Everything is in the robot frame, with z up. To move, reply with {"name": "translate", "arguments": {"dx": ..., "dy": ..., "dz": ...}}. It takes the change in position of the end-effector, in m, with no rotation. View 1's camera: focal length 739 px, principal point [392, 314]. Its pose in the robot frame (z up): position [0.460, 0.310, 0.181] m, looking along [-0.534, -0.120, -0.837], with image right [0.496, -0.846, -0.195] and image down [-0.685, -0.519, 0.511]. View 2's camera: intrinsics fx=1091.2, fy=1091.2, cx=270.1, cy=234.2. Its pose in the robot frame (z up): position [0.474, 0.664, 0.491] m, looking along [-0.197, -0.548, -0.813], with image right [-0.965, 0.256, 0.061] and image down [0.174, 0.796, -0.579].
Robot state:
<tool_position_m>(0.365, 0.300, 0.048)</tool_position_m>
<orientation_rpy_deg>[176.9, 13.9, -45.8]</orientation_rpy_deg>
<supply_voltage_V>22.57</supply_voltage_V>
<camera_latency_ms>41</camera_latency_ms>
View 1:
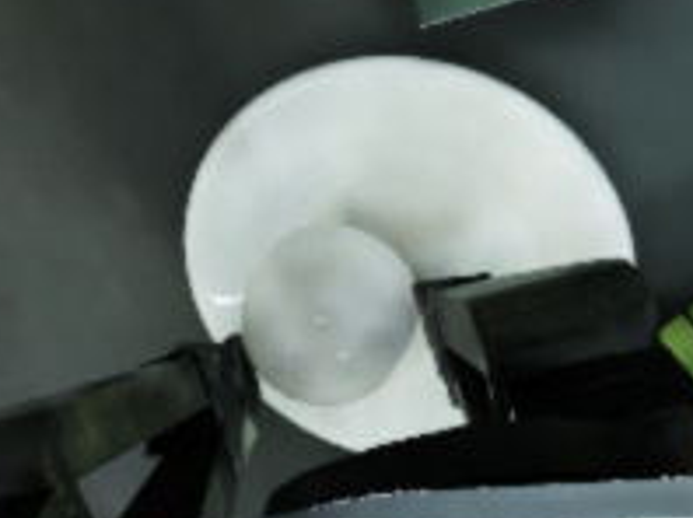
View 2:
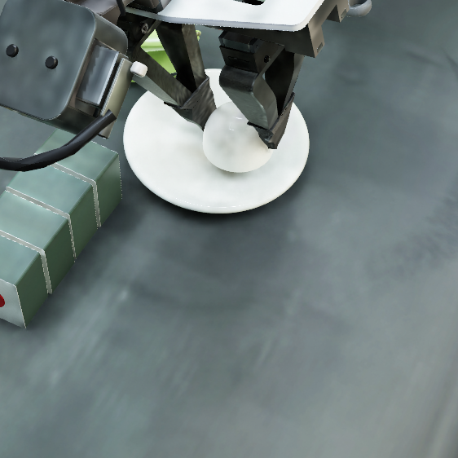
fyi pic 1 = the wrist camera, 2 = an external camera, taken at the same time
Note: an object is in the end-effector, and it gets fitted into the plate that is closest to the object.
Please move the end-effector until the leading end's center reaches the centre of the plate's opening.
{"name": "translate", "arguments": {"dx": 0.009, "dy": -0.010, "dz": -0.001}}
